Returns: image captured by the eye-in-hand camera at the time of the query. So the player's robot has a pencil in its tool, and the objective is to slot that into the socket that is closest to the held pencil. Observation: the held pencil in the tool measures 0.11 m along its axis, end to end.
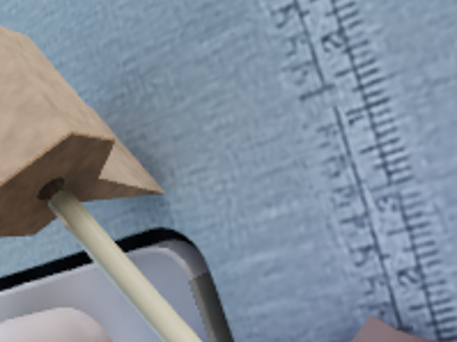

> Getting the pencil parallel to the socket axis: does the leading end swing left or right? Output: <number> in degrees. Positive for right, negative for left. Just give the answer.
1
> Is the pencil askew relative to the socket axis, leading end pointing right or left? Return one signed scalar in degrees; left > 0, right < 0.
1
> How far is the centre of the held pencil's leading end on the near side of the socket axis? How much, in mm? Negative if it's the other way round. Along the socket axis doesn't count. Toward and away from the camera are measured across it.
-6.8
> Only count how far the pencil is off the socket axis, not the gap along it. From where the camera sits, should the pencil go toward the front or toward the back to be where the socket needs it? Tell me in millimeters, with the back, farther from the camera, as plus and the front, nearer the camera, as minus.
-6.8 mm
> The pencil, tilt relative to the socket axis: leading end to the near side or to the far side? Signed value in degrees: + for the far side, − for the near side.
-1
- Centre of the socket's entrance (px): (50, 189)
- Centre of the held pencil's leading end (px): (58, 197)
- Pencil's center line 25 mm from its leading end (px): (115, 264)
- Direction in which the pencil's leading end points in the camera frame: [-0.67, -0.70, 0.24]
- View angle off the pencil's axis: 67°
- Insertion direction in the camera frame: [-0.65, -0.71, 0.25]
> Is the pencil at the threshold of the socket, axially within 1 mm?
Yes
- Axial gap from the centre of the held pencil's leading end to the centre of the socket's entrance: 0.5 mm
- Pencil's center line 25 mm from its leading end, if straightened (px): (113, 266)
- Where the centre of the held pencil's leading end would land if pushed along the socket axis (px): (57, 196)
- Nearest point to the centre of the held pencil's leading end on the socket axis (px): (51, 190)
